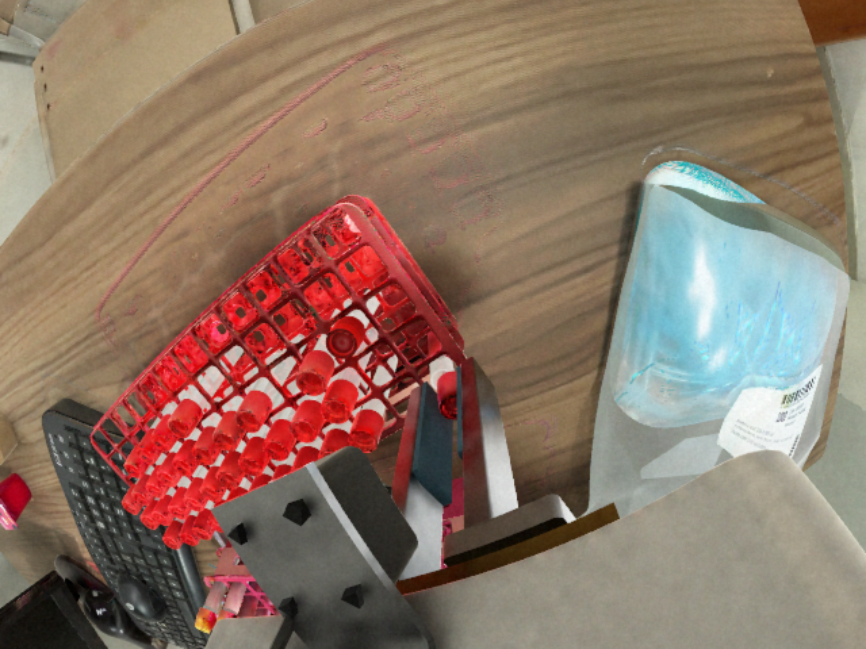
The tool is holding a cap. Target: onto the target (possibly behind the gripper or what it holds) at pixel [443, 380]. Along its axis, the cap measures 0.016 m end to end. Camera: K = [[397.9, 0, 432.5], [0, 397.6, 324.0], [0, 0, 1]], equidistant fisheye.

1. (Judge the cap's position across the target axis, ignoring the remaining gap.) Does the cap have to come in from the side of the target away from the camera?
Yes
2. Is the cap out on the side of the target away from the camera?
Yes
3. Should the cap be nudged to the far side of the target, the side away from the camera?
No
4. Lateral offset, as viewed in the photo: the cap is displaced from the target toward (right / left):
Right
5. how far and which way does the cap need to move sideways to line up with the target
4 mm left
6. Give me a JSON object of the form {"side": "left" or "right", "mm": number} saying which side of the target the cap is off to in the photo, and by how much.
{"side": "right", "mm": 4}
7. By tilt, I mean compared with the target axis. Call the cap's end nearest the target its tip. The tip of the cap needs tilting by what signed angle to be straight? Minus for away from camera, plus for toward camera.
-11°
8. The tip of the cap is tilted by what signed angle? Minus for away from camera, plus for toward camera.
+11°
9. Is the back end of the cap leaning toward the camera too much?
No
